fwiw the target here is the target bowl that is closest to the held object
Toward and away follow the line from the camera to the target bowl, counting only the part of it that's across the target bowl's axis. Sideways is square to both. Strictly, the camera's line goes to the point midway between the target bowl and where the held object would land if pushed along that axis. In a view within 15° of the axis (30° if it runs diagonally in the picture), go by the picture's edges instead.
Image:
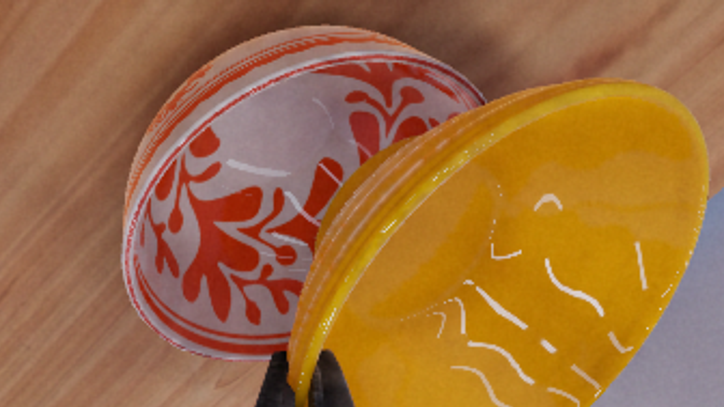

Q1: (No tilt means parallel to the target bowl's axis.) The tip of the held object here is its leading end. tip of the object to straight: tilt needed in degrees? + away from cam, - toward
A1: -2°
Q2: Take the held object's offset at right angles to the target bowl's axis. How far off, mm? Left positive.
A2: -19.1 mm
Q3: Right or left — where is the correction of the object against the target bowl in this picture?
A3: Left
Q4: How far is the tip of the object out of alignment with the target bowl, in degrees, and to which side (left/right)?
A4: 12 degrees, left
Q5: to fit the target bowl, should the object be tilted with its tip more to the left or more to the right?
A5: right
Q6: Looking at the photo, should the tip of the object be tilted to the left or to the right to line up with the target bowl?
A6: To the right.
